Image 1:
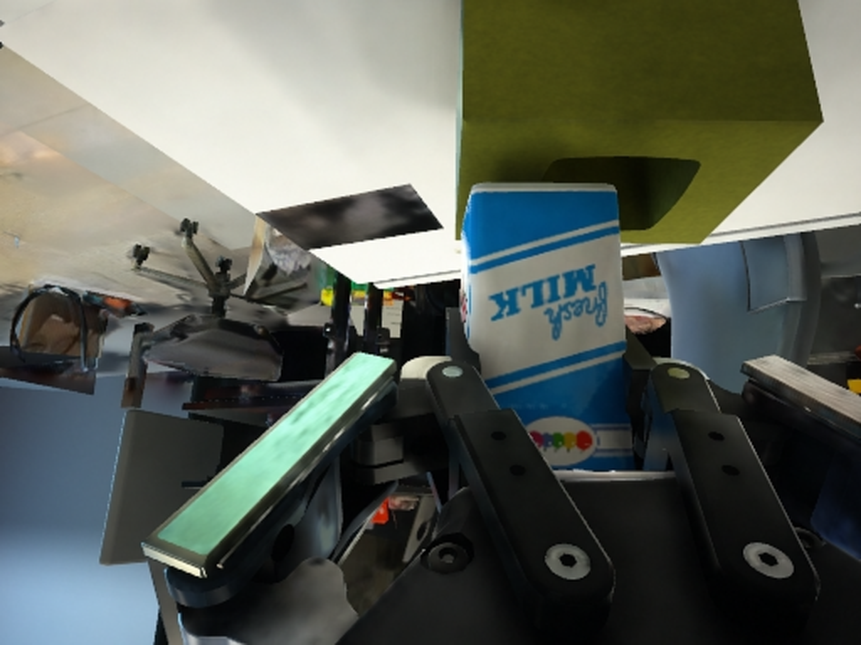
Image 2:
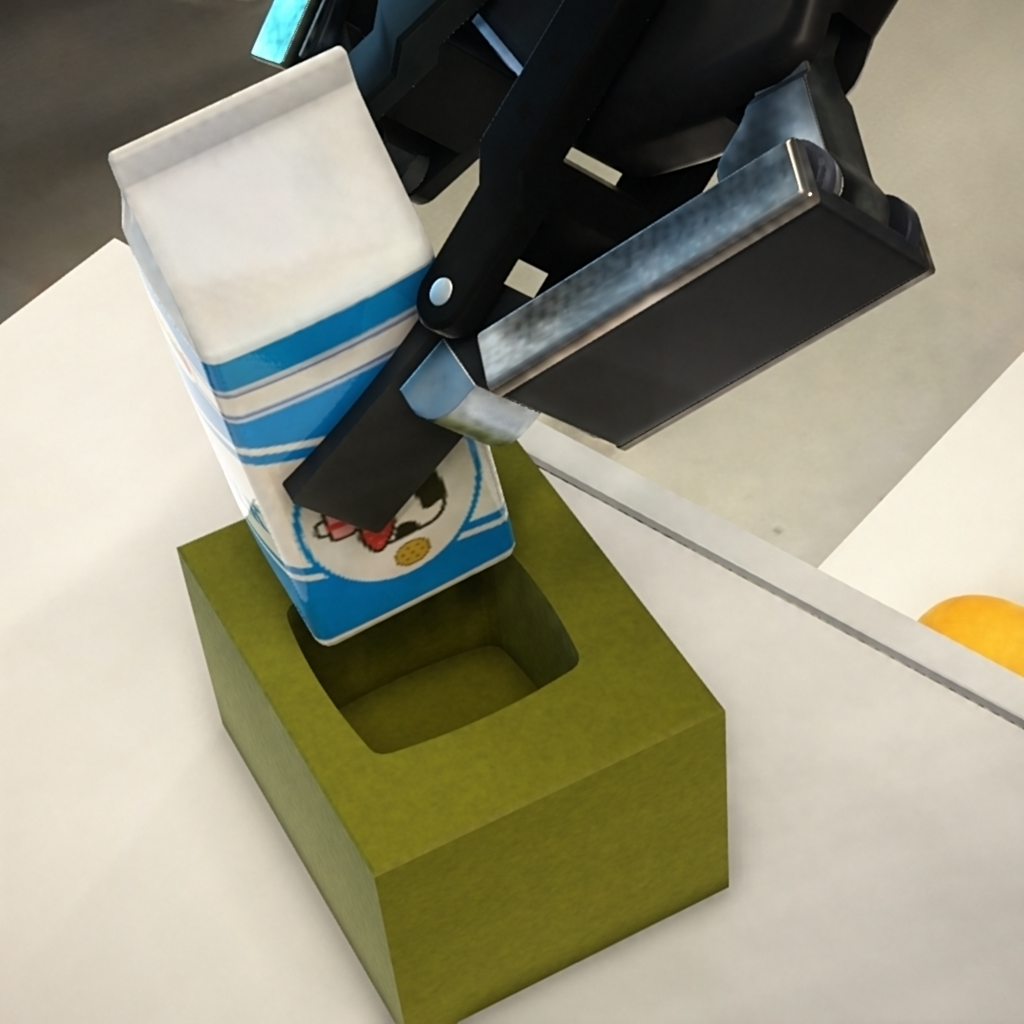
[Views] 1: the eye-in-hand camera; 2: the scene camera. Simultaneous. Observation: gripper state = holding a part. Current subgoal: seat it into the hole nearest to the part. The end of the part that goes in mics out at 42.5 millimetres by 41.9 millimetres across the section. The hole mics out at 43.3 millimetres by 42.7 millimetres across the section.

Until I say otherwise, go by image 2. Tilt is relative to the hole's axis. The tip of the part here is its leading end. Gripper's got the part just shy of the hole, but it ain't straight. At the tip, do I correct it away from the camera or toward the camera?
Toward
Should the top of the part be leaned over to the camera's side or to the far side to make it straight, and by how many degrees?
To the far side, 4 degrees.
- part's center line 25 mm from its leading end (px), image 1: (533, 291)
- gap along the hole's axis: 4.6 mm
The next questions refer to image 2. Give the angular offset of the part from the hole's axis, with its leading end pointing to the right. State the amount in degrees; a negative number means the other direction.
6
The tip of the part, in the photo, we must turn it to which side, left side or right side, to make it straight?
left
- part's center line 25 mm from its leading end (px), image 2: (348, 446)
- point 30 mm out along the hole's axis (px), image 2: (413, 520)
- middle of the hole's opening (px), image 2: (431, 635)
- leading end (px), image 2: (379, 533)
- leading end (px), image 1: (530, 208)
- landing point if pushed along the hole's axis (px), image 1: (530, 194)
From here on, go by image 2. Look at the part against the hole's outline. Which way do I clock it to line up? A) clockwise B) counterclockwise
B
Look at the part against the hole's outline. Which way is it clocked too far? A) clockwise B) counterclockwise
A
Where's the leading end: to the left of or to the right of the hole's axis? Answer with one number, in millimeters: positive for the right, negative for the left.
-6.1
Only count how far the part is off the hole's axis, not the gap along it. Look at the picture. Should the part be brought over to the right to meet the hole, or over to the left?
right
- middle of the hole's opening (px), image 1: (606, 198)
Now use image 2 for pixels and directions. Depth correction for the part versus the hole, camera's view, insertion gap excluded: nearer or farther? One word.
nearer
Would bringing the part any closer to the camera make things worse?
No
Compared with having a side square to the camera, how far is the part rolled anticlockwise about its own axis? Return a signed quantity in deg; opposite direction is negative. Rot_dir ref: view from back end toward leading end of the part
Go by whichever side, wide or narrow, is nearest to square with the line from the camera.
10
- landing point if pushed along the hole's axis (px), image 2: (382, 550)
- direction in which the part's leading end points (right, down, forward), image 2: [0.17, 0.61, 0.77]
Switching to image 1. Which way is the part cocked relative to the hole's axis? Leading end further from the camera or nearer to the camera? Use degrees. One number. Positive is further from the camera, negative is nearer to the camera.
-7
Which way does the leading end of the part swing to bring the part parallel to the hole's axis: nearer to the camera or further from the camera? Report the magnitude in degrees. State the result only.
7 degrees further
